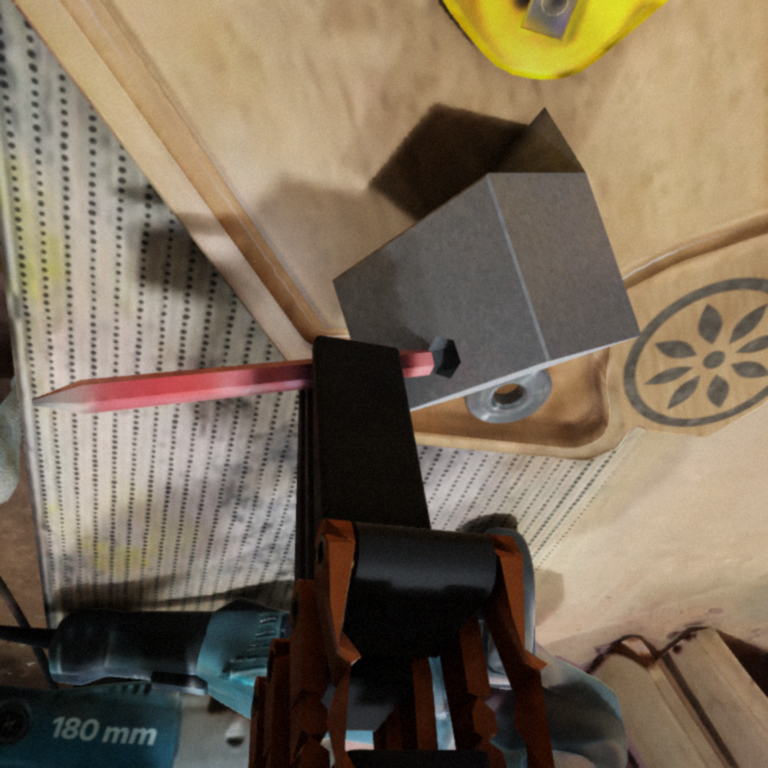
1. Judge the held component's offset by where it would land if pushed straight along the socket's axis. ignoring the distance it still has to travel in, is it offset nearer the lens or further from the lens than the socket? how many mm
further from the lens, 4.6 mm
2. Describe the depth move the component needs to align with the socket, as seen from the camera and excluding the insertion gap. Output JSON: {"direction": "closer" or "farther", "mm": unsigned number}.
{"direction": "closer", "mm": 4.6}
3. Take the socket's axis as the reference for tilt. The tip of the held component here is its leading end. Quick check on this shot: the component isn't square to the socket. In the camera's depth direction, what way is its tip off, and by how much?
Toward the camera, 10°
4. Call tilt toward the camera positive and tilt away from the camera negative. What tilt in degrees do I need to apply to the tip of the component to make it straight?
-10°
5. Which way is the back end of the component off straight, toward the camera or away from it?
Away from the camera, by 10°.
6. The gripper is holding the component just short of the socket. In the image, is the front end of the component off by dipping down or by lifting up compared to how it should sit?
down
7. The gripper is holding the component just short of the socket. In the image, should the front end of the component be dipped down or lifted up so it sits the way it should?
up
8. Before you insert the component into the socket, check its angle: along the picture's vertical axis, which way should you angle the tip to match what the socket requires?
Up
